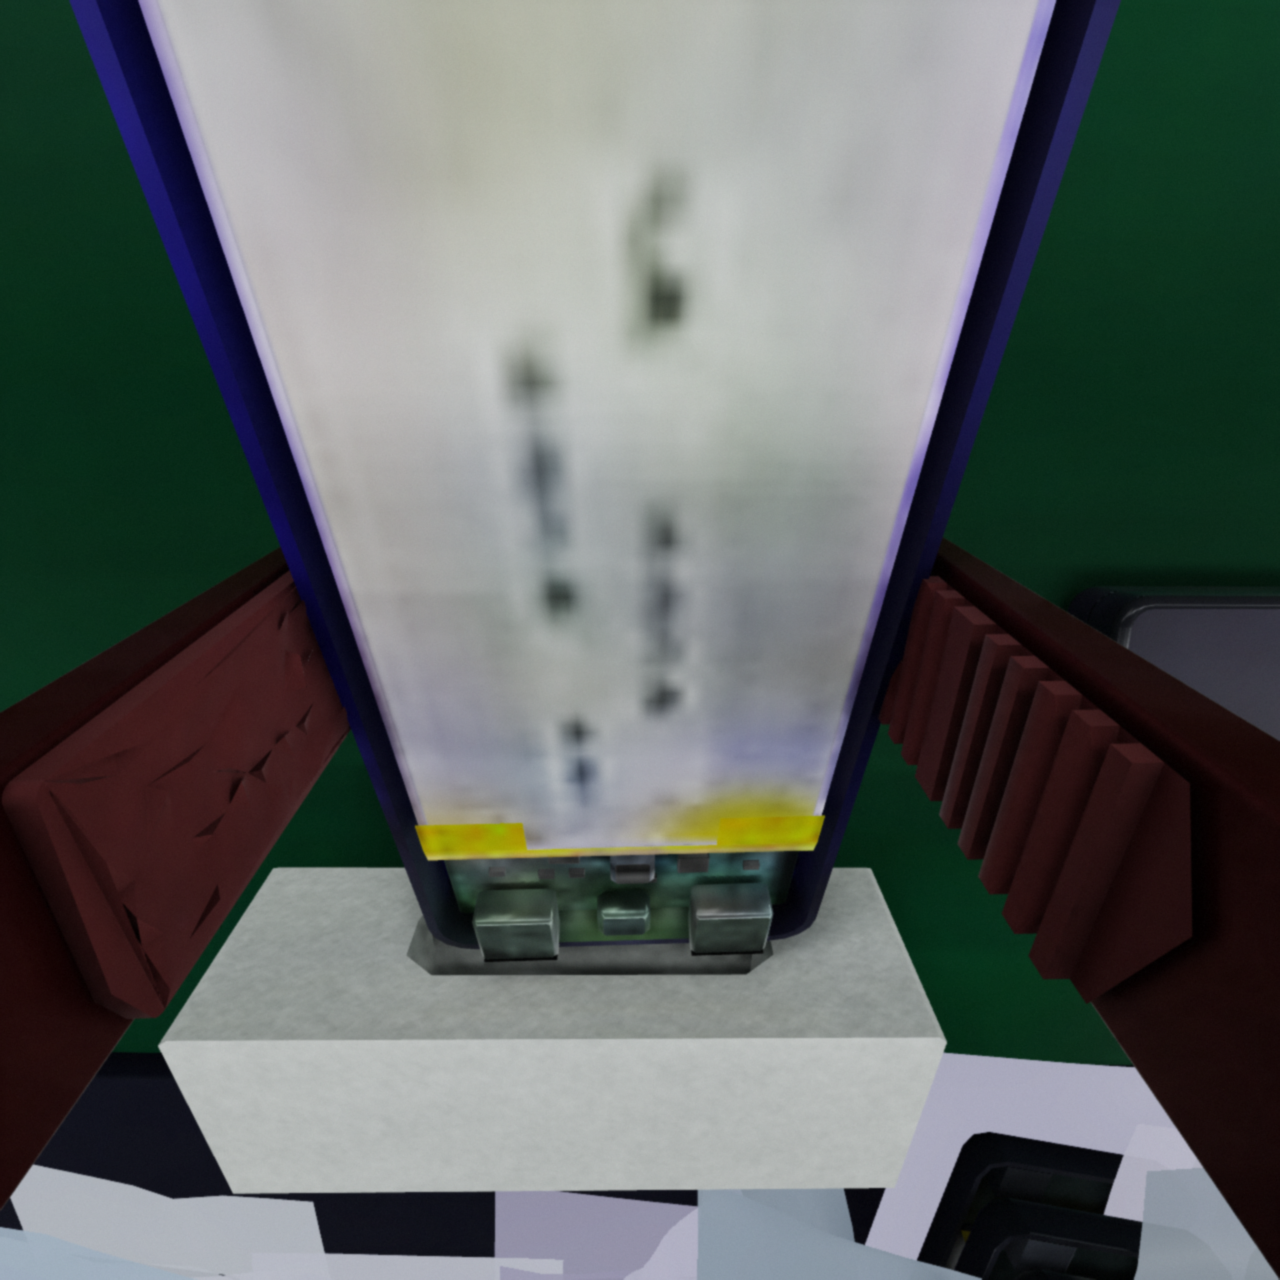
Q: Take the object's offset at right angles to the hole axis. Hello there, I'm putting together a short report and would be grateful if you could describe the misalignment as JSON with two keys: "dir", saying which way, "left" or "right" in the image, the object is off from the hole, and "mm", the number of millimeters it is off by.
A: {"dir": "right", "mm": 5.9}
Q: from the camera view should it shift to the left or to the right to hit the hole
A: to the left
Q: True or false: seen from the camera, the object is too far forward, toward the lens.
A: True
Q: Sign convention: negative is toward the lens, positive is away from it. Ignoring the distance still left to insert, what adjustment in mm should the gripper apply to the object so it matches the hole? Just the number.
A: 1.8
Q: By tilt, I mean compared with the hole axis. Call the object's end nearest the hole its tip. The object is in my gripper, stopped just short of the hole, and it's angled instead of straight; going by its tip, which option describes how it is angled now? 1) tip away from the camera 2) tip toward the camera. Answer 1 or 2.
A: 1
